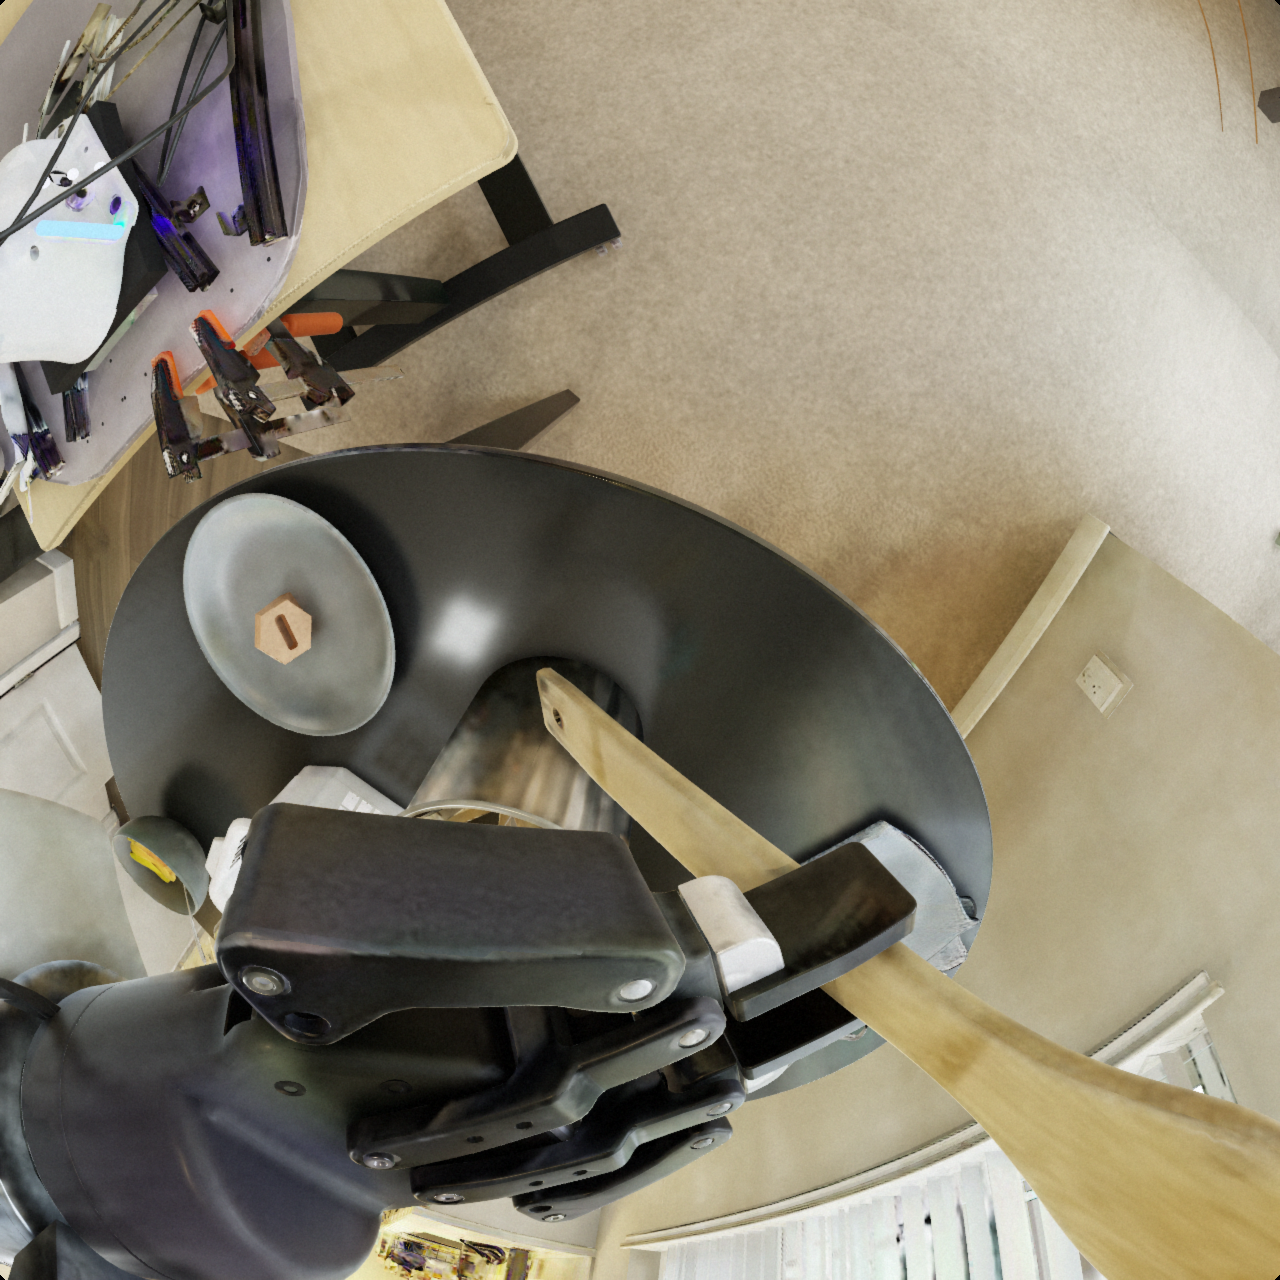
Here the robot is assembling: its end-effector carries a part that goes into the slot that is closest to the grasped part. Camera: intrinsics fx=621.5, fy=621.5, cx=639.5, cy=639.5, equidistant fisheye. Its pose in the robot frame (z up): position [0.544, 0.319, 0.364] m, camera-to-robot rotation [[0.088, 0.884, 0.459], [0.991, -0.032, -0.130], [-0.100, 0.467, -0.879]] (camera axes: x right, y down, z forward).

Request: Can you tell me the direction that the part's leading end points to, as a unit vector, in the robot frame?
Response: [0.07, -0.58, -0.81]
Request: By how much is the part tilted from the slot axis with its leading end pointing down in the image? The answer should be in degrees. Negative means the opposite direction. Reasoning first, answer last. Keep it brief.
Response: Leading end at (545, 696)
50 mm back along its center line: (607, 757)
If it were straight, that would be at (654, 720)
The difference has a component of 45.2 px down in the image
At about 3.24 px/mm, that's 45.2 / 3.24 = 14.0 mm
Its tail end leans asin(14.0 / 50) = 16° that way, so its leading end points up in the image
Answer: -16
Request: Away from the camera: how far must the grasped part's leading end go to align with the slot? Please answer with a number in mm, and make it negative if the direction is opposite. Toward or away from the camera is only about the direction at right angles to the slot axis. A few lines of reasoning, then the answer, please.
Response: Leading end at (545, 696), slot at (286, 632)
Gap along the axis ≈ 282.4 mm
Pushed straight in, it lands at (285, 631)
Its miss has a component of 0.6 px towards the camera
Scale that way ≈ 1.24 px/mm
Offset = 0.6 / 1.24 = 0.5 mm
Answer: 0.5
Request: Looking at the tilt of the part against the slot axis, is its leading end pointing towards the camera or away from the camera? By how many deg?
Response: away, 17°
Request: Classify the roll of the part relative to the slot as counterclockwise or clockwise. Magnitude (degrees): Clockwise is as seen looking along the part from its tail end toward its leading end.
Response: clockwise, 11°
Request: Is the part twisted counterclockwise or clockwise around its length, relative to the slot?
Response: clockwise
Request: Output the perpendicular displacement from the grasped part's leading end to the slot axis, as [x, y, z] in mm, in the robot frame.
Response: [0.7, 0.1, 0.0]
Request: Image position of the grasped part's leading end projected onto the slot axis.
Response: (546, 698)
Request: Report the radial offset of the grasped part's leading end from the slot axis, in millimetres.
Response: 0.7 mm
